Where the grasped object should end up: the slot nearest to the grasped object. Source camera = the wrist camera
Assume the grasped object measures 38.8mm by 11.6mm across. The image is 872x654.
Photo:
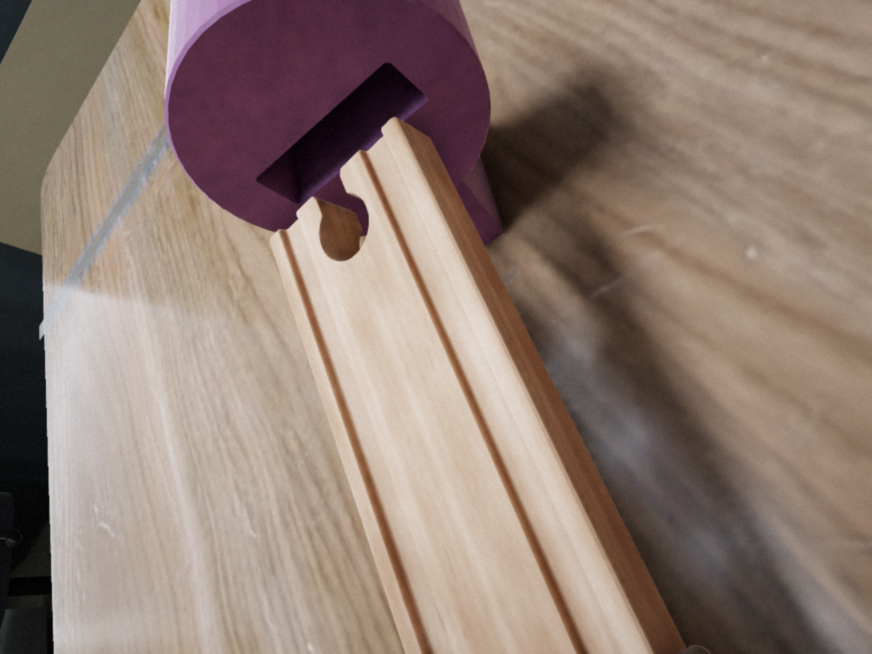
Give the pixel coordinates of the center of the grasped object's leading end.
[345, 189]
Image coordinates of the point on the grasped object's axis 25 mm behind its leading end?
[387, 291]
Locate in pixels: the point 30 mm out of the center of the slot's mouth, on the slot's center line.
[355, 257]
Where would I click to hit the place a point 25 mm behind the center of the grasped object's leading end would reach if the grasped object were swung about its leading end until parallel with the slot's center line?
[360, 291]
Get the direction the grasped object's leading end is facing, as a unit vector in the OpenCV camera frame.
[-0.37, -0.85, 0.36]
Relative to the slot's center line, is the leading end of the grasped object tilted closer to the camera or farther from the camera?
Closer
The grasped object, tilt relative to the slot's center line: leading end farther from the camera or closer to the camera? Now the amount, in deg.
5° closer
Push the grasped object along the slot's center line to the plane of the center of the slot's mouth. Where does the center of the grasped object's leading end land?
[340, 153]
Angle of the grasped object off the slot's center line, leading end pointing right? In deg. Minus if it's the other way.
-11
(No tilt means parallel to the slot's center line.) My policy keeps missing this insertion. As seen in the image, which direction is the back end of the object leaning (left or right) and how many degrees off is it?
Right, 11 degrees
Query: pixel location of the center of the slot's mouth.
[338, 141]
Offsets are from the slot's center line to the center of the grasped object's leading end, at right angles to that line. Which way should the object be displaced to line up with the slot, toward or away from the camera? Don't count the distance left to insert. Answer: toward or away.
toward
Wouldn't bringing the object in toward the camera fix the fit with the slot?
Yes
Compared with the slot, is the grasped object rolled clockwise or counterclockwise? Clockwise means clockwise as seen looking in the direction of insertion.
Counterclockwise
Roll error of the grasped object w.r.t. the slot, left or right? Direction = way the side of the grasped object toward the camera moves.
Left
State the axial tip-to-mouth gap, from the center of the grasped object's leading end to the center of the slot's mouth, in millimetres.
10.2
